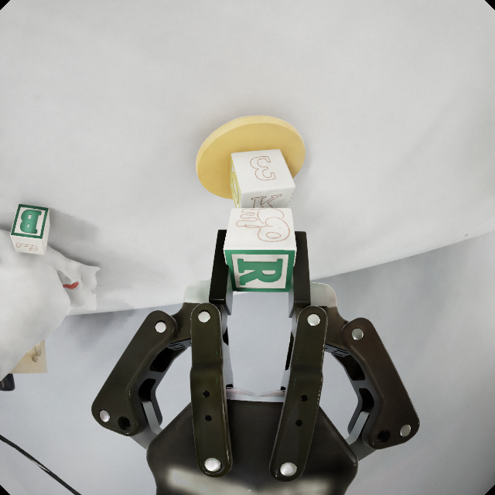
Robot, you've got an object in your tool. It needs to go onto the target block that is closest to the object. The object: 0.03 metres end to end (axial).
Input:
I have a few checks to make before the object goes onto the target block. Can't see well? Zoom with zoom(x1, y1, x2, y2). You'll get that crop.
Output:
zoom(170, 110, 340, 280)
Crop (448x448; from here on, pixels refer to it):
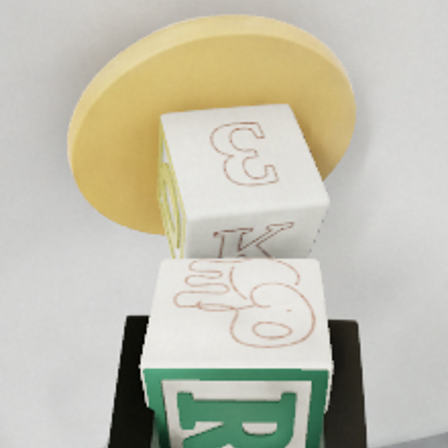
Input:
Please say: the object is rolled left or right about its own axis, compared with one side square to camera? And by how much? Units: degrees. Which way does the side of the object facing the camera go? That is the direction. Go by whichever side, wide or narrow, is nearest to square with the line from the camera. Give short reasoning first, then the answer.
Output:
Across its leading end, its midline runs from [168, 316] to [314, 317]
Square to the camera, that would run from [167, 314] to [314, 319]
So it's rolled about 2° left
=> 2° left
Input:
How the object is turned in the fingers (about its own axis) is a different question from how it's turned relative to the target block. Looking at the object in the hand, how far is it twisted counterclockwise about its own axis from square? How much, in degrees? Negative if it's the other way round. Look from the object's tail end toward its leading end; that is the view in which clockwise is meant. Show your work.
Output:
Across its leading end, its midline runs from [168, 316] to [314, 317]
Square in the fingers, that would run from [167, 315] to [314, 318]
So it's rolled about 1° counterclockwise
=> 1
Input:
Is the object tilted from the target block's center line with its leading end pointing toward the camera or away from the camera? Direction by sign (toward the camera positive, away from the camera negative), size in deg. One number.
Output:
-27
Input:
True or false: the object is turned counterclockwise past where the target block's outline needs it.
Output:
True
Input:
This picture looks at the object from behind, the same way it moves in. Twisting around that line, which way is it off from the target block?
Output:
Counterclockwise.
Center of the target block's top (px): [251, 251]
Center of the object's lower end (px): [241, 316]
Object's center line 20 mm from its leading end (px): [238, 386]
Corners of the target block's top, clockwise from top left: [186, 218], [333, 201], [302, 278], [179, 296]
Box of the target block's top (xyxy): [179, 201, 333, 296]
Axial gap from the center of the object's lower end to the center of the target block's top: 14.8 mm
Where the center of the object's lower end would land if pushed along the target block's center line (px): [224, 257]
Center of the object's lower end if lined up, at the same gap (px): [269, 310]
